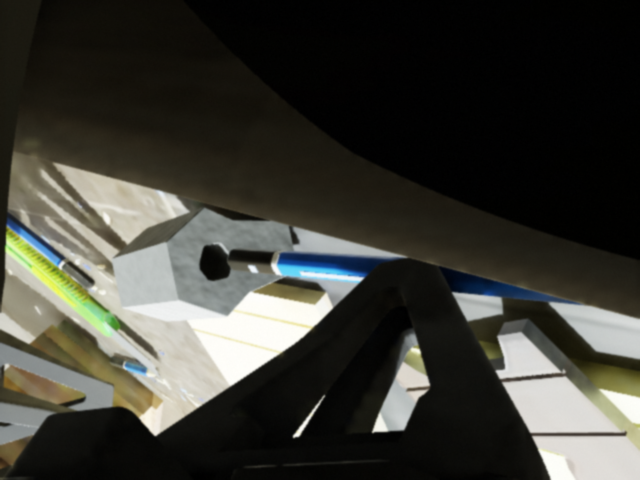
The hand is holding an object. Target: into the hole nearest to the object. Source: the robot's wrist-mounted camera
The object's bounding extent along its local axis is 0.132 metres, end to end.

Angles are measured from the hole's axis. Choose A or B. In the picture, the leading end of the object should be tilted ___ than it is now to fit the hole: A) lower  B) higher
A
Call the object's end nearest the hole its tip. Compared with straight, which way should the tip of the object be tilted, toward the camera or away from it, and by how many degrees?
Away from the camera, 6.3°
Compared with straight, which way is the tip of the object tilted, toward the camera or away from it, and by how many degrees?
Toward the camera, 6.3°
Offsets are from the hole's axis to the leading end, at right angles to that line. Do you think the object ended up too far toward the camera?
No
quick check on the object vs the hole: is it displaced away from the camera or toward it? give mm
away from the camera, 1.6 mm
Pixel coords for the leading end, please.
[233, 258]
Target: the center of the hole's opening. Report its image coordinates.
[216, 262]
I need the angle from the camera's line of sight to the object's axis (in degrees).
39.0 deg
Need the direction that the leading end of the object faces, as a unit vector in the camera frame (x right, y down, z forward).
[-0.73, -0.03, 0.68]
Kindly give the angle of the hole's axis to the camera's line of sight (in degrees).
29.8 deg
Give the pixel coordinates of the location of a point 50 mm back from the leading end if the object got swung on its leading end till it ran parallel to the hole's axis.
[327, 238]
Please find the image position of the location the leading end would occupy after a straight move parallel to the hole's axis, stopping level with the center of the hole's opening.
[220, 261]
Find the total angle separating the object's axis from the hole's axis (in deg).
12.2 deg
